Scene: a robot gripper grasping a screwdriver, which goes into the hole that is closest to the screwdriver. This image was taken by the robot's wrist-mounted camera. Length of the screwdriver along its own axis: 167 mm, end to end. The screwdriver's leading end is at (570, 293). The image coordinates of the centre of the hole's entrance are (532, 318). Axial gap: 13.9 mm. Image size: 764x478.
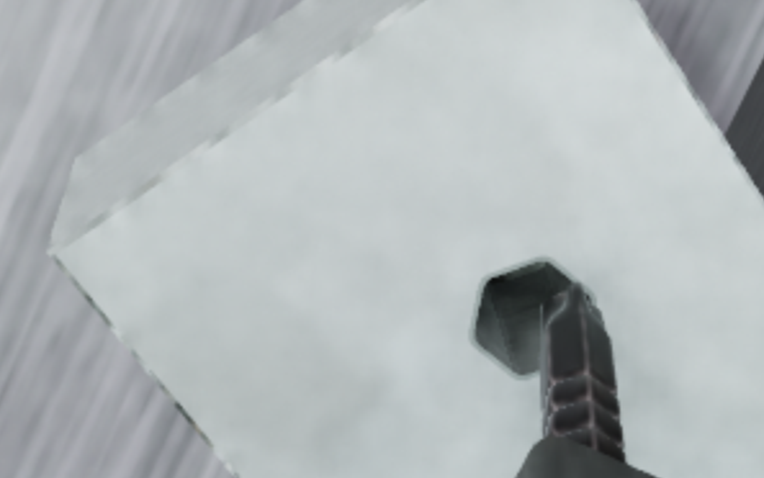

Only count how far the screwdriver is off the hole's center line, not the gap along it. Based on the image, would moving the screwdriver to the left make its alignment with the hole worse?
No
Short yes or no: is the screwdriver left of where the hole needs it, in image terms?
No
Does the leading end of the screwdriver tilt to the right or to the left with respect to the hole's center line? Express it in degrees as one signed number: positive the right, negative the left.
+6
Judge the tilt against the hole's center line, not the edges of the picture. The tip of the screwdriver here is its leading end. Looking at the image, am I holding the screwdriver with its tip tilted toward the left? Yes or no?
No
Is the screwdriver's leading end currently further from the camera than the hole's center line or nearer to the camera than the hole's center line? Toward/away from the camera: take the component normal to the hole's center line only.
nearer
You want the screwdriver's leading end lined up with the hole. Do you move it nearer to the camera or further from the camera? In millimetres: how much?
6.1 mm further
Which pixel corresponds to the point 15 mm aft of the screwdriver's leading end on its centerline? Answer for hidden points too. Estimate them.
(576, 355)
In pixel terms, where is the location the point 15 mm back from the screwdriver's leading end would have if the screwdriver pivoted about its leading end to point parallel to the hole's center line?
(594, 352)
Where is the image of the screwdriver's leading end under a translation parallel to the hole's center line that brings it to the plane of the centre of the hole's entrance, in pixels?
(551, 246)
